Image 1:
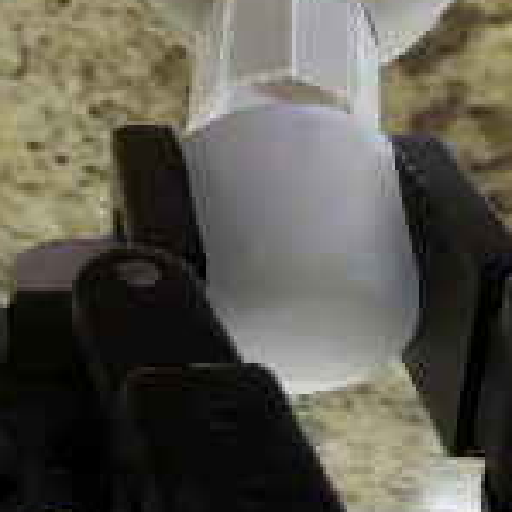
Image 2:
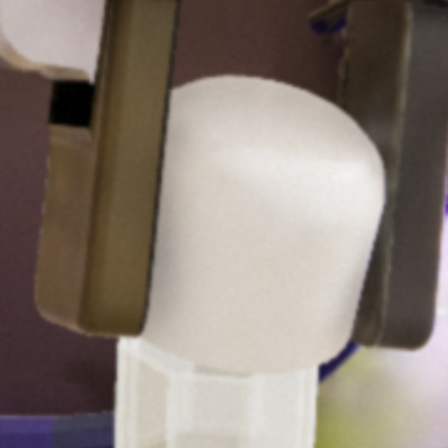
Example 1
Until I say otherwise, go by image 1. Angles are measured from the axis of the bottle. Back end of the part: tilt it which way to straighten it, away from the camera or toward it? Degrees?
Toward the camera, 6°

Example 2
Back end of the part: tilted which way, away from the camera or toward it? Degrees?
Away from the camera, 6°

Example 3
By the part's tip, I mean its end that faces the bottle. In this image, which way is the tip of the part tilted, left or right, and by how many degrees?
Left, 9 degrees

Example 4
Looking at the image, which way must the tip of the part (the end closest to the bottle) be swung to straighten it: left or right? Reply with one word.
right

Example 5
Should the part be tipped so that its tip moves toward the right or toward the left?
Its tip should move toward the right.

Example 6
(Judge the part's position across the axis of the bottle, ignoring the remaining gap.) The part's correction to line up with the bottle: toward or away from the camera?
Toward

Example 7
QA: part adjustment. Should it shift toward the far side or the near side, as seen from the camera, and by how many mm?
Near side, 1.9 mm

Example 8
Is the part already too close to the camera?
No
